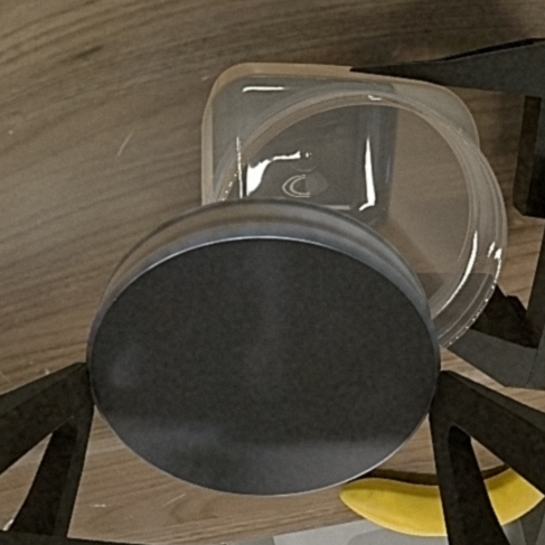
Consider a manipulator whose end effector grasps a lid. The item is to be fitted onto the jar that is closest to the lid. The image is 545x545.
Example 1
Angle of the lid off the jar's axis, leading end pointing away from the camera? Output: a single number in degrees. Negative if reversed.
-6.2
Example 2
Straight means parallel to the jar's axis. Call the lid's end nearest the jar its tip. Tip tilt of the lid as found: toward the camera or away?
As found, the tip is tilted 6.2° toward the camera.
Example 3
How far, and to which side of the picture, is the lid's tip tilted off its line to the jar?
6.1° to the right
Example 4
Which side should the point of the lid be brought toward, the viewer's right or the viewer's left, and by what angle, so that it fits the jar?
The viewer's left, 6.1°
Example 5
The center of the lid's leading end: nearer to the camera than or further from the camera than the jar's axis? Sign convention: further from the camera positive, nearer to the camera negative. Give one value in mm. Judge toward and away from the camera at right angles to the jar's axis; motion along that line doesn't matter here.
14.0
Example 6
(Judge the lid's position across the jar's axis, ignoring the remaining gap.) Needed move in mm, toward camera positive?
14.0 mm
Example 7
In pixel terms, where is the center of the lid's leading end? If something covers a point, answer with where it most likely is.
(263, 352)
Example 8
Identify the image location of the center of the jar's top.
(367, 254)
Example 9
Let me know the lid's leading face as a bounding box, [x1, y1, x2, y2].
[96, 195, 430, 459]
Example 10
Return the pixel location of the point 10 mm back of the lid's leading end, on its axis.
(263, 378)
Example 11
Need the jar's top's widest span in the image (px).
301
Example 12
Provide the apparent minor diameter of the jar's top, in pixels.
277
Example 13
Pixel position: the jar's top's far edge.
(395, 375)
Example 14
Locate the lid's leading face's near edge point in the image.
(199, 204)
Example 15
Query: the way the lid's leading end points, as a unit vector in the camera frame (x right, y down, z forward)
[0.03, -0.69, 0.72]
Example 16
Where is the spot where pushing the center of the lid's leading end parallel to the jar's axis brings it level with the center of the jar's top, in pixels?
(261, 336)
